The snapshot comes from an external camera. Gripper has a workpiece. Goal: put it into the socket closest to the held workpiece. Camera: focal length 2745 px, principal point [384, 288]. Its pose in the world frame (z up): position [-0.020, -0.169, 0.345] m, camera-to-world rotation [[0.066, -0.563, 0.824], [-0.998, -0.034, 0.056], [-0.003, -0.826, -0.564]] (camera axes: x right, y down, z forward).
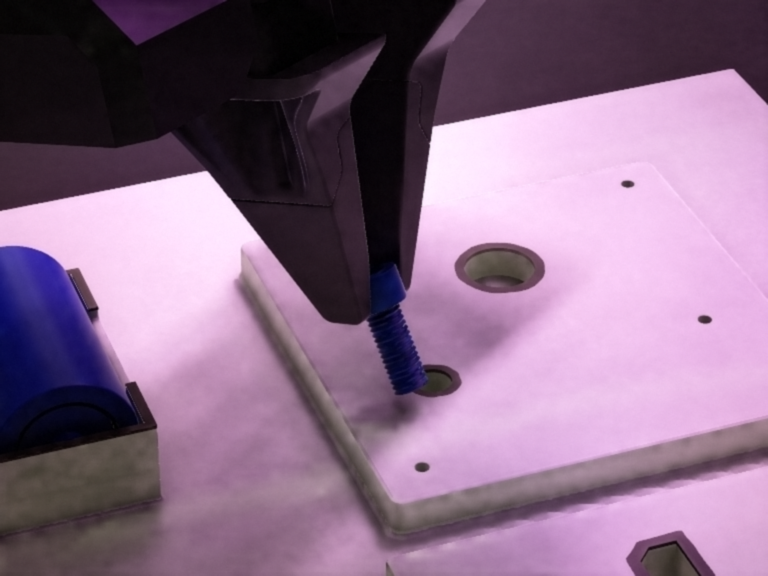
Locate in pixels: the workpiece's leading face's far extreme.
[414, 382]
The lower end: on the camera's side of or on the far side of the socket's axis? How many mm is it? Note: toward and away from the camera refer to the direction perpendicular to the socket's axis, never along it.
Camera's side, 9 mm
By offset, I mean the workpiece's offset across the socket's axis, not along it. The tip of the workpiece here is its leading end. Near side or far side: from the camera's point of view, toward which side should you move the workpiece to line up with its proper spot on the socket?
Far side
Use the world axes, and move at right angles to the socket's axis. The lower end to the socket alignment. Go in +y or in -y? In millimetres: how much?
-y, 4 mm
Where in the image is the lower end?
[411, 387]
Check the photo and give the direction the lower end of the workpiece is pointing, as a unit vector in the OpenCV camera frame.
[0.35, 0.91, 0.21]
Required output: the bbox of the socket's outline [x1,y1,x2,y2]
[413, 369, 452, 391]
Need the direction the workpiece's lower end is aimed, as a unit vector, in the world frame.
[-0.32, -0.37, -0.87]
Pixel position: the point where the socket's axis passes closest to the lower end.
[433, 364]
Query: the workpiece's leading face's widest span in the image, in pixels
37 px
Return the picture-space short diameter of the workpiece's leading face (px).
9 px
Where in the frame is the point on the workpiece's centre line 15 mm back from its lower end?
[388, 327]
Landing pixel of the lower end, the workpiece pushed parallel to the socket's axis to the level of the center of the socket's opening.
[411, 404]
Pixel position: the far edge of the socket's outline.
[432, 369]
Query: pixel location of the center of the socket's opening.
[432, 380]
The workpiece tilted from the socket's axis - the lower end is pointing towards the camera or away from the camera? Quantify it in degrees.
Towards, 21°
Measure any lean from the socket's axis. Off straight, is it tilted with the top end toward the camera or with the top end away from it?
Top away
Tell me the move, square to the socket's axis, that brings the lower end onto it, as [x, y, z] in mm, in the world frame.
[9.3, -4.3, 0.0]
